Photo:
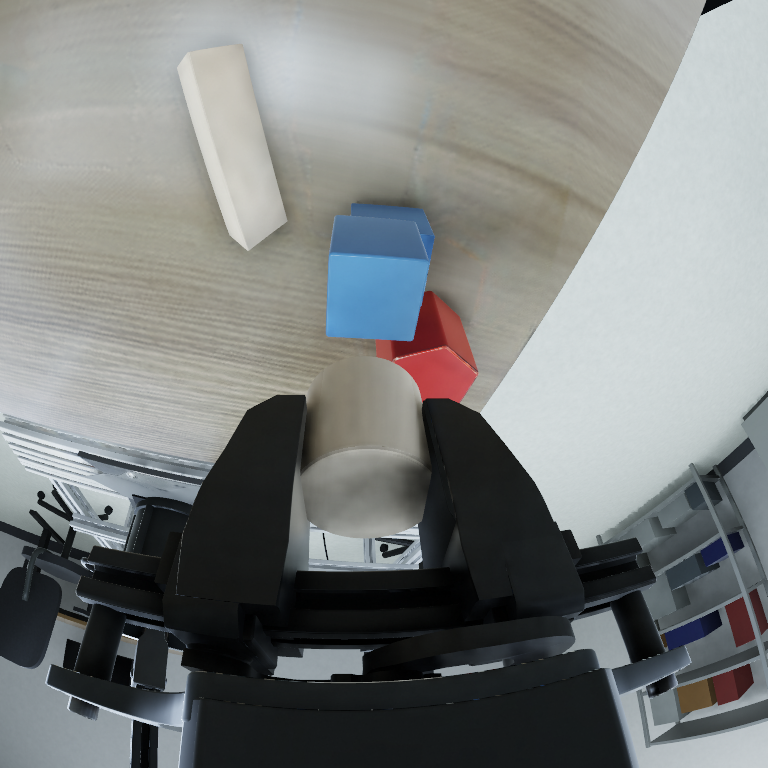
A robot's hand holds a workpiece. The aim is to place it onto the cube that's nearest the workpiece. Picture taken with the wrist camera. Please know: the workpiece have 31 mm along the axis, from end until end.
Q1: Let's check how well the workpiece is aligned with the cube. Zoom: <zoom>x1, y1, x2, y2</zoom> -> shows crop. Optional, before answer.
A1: <zoom>210, 190, 610, 590</zoom>
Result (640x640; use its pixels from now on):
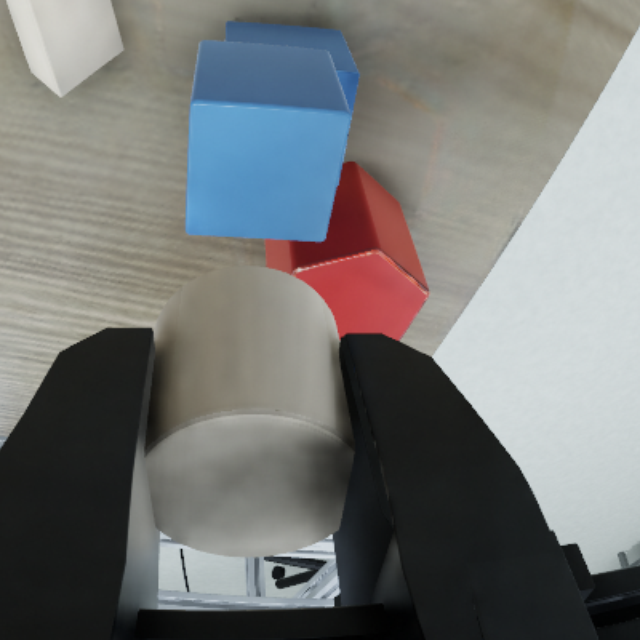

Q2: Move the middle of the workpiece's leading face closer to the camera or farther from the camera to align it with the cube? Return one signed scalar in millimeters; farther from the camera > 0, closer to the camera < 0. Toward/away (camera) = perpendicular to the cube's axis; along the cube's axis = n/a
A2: -13.1

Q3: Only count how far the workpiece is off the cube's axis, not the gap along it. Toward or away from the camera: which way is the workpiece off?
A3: Away from the camera

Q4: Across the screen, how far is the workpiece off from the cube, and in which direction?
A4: 4.2 mm to the left

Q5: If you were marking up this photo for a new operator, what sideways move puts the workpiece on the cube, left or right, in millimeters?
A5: Right, 4.2 mm

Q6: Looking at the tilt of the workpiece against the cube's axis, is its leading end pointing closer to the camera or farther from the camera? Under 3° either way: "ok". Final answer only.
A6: Farther

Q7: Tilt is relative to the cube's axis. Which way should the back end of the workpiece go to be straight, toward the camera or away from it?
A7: Away from the camera, by 11°.
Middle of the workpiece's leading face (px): x=245, y=342
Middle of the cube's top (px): x=263, y=177
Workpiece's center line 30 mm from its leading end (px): x=250, y=492
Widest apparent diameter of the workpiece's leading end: 183 px
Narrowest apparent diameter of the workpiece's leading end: 145 px
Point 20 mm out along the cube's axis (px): x=268, y=249
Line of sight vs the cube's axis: 33°
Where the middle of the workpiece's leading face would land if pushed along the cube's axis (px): x=243, y=236
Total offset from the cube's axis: 13.8 mm
